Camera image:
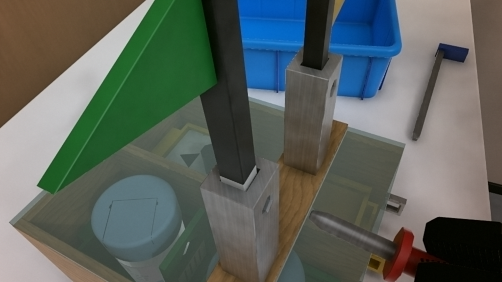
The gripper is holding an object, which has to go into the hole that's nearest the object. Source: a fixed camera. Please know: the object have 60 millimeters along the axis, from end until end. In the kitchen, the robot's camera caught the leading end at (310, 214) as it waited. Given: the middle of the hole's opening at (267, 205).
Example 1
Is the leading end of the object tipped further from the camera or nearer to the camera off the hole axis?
Nearer
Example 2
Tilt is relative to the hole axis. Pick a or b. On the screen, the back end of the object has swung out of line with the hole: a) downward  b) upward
a
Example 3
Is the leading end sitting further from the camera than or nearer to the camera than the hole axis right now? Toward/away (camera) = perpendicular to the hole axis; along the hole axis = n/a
Nearer
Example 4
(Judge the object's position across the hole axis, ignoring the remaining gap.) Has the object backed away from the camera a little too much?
No
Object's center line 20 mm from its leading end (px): (370, 242)
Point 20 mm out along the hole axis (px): (321, 227)
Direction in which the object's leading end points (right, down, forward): [-0.89, -0.37, 0.28]
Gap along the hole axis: 15.5 mm
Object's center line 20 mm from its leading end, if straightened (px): (371, 239)
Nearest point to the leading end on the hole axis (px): (309, 222)
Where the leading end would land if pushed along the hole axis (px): (267, 197)
